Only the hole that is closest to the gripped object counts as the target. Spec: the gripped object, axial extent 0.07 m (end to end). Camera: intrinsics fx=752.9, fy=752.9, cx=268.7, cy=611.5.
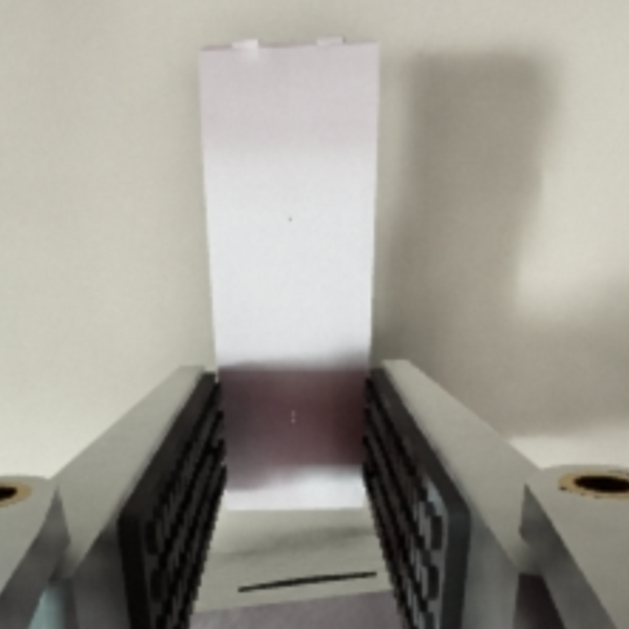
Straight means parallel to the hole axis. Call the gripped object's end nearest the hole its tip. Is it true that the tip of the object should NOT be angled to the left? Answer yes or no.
yes
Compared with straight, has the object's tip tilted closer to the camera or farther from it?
Farther from the camera.
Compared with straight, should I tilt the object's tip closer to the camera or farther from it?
Closer to the camera.
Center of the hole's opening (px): (306, 580)
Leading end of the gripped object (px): (294, 507)
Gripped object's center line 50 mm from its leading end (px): (290, 199)
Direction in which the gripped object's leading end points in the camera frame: [0.03, 0.88, 0.48]
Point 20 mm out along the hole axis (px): (293, 475)
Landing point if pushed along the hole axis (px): (303, 577)
